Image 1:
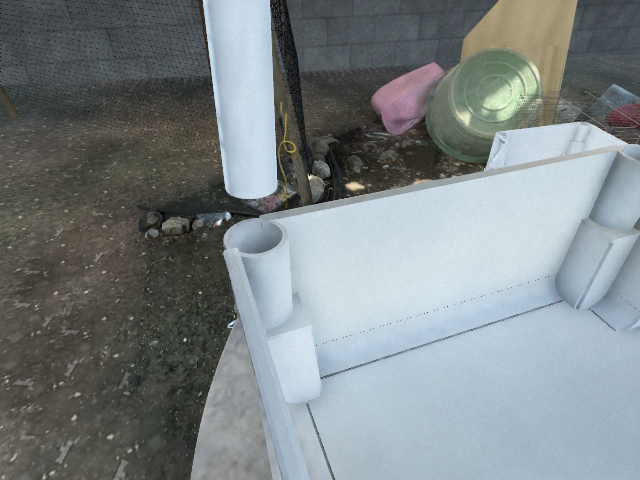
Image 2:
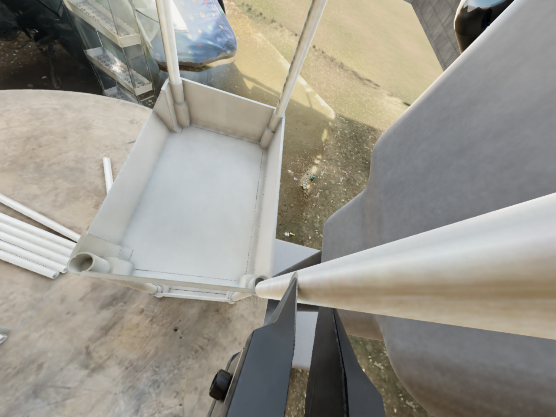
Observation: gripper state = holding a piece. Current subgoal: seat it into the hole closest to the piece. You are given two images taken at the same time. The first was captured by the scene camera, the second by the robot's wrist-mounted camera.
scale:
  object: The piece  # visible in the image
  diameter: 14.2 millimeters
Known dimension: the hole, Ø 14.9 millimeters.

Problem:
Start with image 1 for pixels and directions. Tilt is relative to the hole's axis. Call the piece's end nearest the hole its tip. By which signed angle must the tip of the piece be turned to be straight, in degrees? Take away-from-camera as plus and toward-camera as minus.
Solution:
+5°
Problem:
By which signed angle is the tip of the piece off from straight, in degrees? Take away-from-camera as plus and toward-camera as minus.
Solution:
-5°
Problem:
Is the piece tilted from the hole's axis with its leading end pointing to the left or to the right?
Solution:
left
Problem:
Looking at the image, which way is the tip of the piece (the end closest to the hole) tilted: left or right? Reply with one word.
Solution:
left
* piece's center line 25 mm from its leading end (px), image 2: (268, 288)
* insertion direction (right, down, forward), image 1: [0.00, 0.78, 0.62]
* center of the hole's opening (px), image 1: (255, 236)
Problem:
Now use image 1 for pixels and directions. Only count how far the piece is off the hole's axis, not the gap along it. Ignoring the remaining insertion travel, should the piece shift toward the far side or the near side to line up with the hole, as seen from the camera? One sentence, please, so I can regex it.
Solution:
It should shift toward the near side.
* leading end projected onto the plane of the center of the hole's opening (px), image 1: (256, 222)
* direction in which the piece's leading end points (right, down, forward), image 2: [-0.23, 0.37, 0.90]
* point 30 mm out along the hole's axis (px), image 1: (243, 136)
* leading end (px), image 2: (262, 289)
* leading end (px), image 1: (251, 187)
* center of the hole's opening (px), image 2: (262, 283)
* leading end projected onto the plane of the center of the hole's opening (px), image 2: (260, 290)
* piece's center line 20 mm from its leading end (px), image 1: (246, 115)
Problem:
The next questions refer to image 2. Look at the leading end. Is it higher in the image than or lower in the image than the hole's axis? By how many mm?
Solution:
6.2 mm lower
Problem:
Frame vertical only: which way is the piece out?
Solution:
Toward the bottom
